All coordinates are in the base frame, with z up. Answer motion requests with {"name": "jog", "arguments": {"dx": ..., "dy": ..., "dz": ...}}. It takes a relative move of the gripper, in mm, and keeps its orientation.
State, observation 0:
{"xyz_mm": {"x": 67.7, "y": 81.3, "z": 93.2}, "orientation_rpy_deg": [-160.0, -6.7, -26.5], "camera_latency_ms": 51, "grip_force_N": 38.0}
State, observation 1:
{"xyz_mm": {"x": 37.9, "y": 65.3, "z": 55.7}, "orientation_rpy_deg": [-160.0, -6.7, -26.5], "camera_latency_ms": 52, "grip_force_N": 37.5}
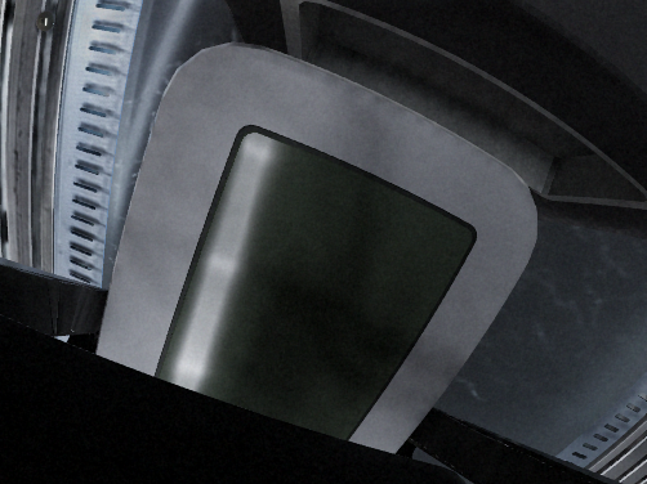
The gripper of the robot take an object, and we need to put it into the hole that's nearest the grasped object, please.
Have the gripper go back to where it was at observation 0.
{"name": "jog", "arguments": {"dx": 29.8, "dy": 16.0, "dz": 37.5}}
